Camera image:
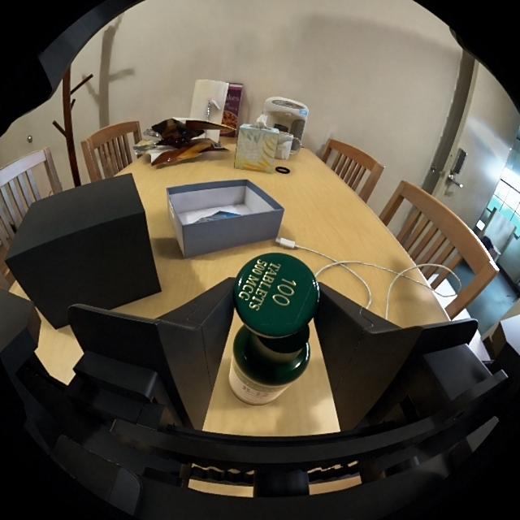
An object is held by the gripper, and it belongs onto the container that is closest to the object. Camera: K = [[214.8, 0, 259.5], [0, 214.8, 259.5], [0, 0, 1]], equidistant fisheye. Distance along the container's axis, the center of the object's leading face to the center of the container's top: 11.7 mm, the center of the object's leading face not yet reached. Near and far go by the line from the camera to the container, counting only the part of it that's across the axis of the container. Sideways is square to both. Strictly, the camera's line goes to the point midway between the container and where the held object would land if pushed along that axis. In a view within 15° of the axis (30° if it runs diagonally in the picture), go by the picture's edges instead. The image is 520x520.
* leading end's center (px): (273, 300)
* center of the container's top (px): (283, 327)
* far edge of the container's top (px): (290, 307)
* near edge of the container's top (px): (273, 351)
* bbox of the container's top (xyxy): [254, 304, 310, 353]
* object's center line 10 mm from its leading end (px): (275, 295)
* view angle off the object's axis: 14°
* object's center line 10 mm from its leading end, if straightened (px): (278, 288)
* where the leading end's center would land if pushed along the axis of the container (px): (269, 313)
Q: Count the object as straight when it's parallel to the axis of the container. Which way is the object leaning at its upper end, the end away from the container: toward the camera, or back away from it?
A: Toward the camera
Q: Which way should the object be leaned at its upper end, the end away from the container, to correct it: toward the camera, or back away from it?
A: Back away from it
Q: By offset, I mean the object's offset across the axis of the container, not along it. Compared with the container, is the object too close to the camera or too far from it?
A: Too far
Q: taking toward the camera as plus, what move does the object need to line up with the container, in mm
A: +5.8 mm
